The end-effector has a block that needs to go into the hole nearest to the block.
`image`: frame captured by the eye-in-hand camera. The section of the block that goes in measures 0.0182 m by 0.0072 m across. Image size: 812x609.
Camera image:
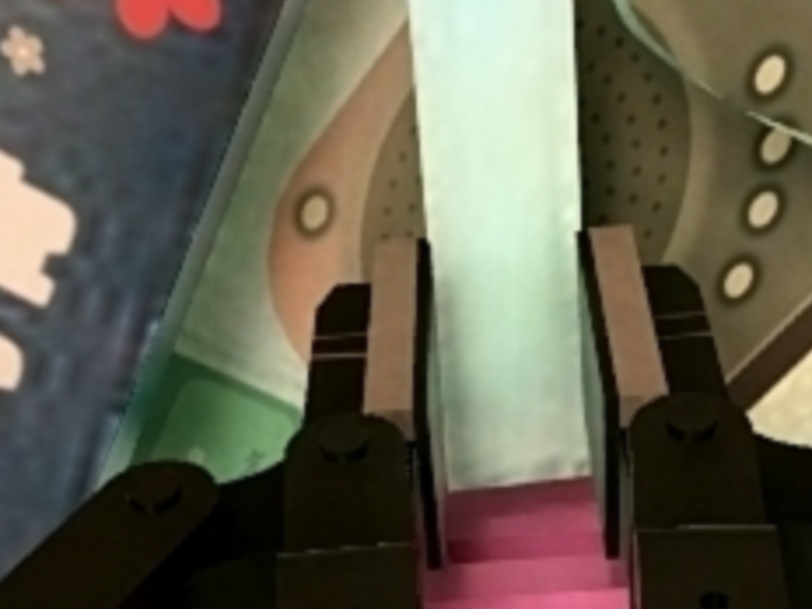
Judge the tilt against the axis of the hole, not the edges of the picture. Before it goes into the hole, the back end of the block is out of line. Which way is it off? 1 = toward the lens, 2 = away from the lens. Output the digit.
1
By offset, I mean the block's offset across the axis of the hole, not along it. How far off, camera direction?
7.2 mm too far from the camera.
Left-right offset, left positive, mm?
0.7 mm
